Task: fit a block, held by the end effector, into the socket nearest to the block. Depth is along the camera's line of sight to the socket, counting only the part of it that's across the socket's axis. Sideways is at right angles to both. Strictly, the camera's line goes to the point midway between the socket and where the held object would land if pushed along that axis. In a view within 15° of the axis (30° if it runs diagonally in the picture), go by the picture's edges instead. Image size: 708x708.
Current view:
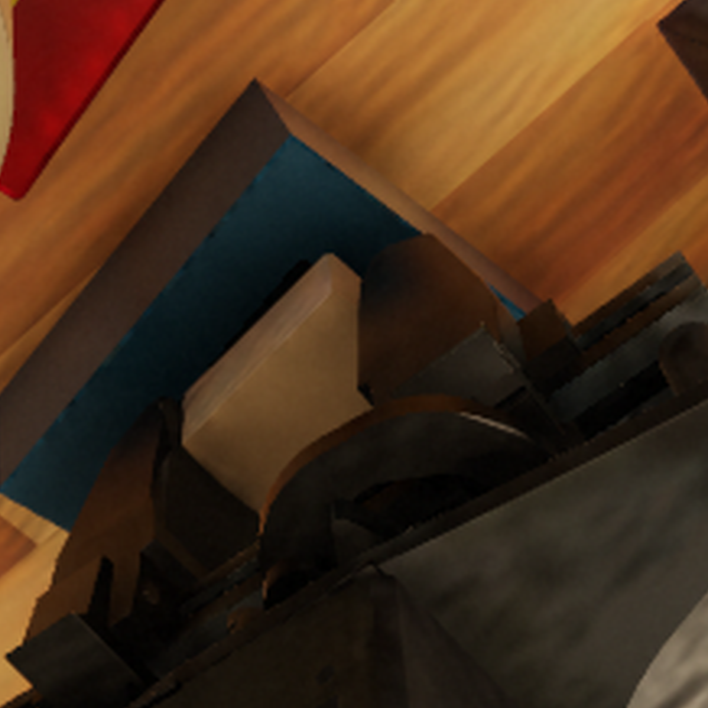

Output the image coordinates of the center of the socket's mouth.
[312, 399]

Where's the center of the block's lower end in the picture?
[332, 390]

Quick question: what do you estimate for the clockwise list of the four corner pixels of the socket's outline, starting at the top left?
[301, 256], [461, 371], [321, 525], [157, 425]

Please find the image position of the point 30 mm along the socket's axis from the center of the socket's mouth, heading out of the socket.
[365, 518]

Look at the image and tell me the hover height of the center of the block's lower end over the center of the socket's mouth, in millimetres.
5.5

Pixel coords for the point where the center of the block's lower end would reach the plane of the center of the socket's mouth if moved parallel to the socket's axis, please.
[323, 371]

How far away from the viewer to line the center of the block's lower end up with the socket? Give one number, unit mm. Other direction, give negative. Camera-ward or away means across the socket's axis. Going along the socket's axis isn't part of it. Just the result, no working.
3.4

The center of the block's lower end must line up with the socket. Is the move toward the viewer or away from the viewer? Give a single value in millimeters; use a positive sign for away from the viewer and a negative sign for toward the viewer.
3.4

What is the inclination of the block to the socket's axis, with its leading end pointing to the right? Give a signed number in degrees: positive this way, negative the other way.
10

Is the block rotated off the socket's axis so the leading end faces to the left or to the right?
Right

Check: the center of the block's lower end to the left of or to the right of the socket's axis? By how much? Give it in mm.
3.1 mm right

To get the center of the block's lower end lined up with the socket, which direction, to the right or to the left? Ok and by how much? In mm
3.1 mm left

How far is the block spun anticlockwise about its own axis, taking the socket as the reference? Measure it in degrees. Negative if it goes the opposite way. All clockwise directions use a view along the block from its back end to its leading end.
-2

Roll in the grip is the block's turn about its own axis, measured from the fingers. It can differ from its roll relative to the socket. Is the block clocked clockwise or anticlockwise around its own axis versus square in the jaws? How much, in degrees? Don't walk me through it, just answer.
8° anticlockwise

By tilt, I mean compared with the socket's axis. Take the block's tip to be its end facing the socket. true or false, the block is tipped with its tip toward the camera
false

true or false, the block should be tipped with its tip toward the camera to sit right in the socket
true
